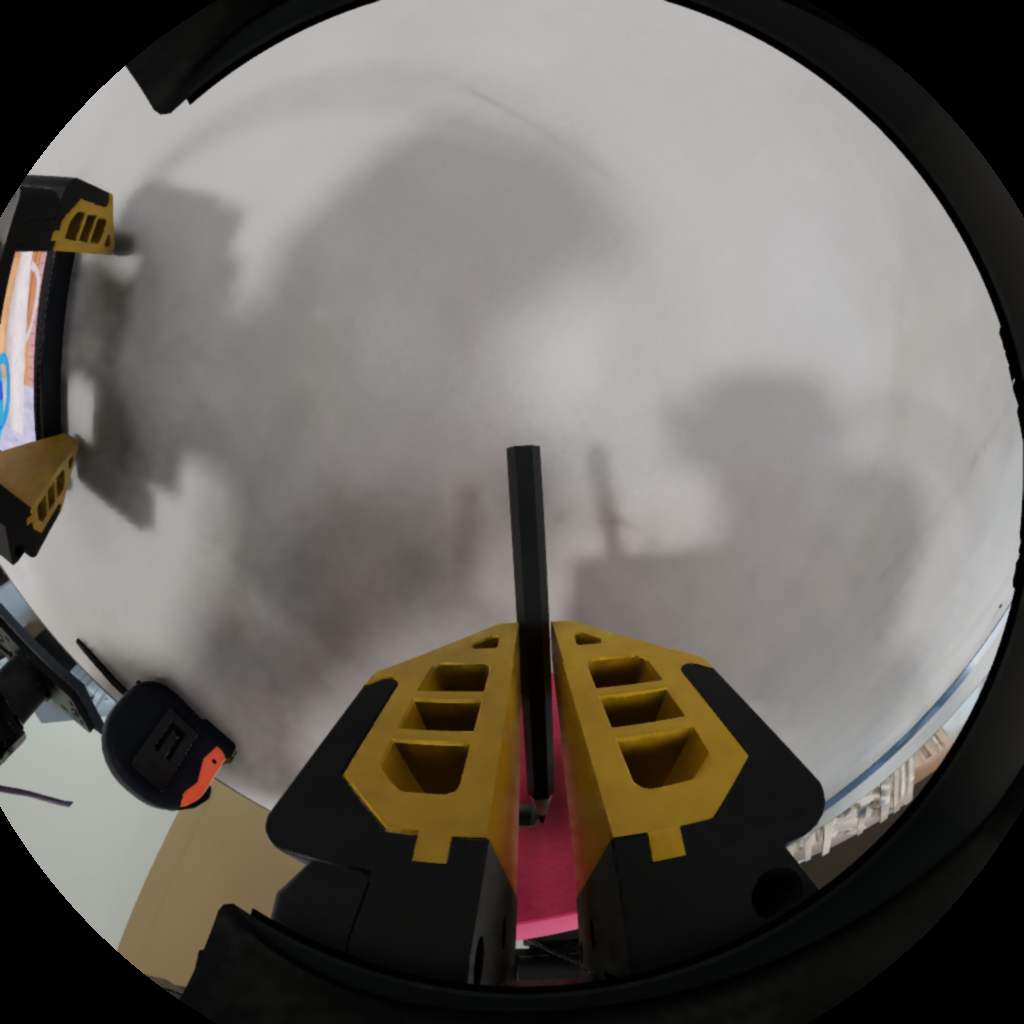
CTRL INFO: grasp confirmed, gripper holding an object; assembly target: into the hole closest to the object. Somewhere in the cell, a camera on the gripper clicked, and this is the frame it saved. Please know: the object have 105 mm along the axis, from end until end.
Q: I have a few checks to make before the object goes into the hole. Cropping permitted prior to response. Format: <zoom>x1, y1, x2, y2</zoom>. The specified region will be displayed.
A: <zoom>450, 760, 600, 910</zoom>
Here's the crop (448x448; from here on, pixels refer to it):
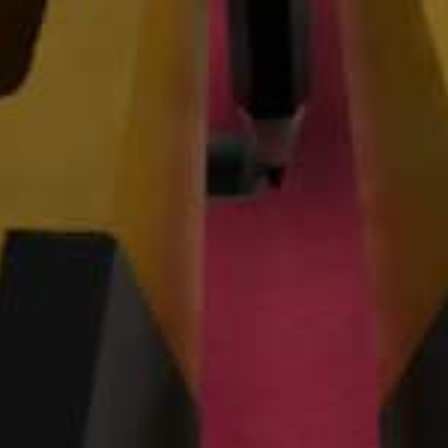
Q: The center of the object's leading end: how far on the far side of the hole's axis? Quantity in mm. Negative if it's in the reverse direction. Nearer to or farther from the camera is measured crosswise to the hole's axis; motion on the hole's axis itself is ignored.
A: -5.8
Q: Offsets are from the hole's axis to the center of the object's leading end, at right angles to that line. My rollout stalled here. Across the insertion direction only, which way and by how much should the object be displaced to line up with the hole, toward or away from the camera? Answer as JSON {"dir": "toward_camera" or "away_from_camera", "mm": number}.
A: {"dir": "away_from_camera", "mm": 5.8}
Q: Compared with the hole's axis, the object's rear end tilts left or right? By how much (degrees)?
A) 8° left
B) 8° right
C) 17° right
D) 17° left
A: A
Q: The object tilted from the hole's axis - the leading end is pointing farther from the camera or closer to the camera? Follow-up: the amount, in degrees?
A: 18° closer
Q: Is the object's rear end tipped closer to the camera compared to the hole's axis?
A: no
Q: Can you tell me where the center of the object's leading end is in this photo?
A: [275, 185]
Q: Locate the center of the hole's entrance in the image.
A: [228, 165]
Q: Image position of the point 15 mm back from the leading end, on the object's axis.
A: [271, 81]
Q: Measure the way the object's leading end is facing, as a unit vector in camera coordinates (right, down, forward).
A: [0.06, 1.00, 0.05]
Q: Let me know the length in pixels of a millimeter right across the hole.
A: 9.4
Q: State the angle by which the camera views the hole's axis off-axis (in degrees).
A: 25
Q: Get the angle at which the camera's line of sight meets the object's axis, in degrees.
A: 43
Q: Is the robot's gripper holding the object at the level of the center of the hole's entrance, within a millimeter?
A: no
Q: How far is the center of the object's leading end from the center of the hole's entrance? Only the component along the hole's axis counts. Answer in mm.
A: 8.7 mm
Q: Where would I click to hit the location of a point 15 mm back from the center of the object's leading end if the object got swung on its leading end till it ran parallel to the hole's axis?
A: [288, 121]
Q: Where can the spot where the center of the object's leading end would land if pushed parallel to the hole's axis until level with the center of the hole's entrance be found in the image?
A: [268, 216]
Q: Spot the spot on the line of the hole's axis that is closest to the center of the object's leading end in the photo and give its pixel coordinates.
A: [232, 131]
